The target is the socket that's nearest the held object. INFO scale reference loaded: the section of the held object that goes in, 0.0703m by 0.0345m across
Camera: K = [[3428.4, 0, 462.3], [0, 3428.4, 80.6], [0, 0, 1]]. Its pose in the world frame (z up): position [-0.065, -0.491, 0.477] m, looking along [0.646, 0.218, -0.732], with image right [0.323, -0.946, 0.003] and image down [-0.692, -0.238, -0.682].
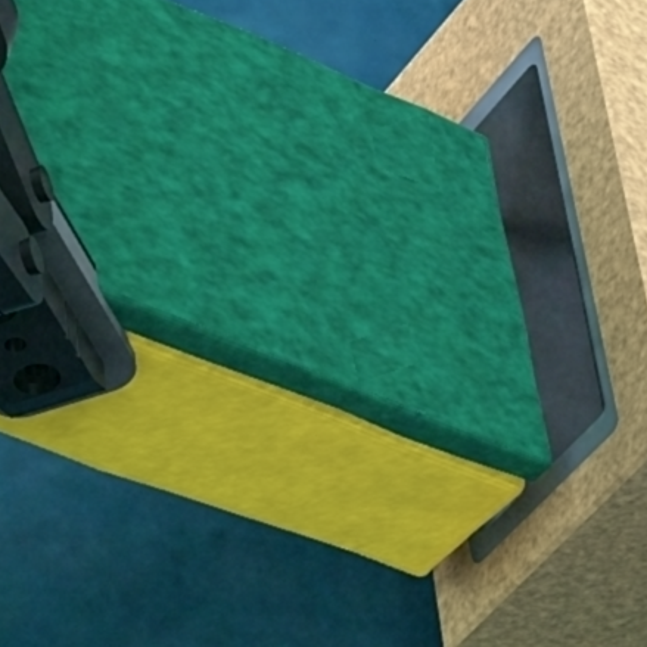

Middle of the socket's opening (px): (505, 295)
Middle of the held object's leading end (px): (460, 354)
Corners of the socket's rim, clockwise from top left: (537, 57), (606, 410), (472, 544), (417, 193)
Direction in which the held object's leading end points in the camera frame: [0.78, 0.35, 0.52]
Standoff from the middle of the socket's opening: 2.7 mm
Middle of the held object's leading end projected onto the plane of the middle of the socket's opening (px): (474, 359)
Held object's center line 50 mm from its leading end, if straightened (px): (188, 272)
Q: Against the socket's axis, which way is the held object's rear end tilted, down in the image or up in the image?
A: Up
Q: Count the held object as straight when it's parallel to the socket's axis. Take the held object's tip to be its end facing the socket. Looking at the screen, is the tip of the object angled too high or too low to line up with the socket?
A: Too low
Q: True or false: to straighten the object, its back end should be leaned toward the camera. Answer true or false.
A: false
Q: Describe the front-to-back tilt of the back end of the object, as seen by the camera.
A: Leaning toward the camera
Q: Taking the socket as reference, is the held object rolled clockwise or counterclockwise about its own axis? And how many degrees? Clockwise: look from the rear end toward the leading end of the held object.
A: Counterclockwise, 1°
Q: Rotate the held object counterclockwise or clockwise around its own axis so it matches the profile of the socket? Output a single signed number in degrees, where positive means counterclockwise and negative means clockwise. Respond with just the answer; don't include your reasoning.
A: -1
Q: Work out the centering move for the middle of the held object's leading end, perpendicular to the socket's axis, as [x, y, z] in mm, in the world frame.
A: [7.2, -2.7, 8.7]
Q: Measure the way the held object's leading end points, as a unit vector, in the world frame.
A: [0.35, -0.71, -0.62]
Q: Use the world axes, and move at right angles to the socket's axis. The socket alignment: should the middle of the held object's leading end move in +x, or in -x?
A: +x
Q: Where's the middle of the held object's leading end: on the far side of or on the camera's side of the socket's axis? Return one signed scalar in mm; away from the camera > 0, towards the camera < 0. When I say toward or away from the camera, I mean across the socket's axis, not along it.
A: 3.4
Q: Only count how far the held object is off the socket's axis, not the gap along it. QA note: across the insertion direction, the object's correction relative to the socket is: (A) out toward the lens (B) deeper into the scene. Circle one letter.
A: A
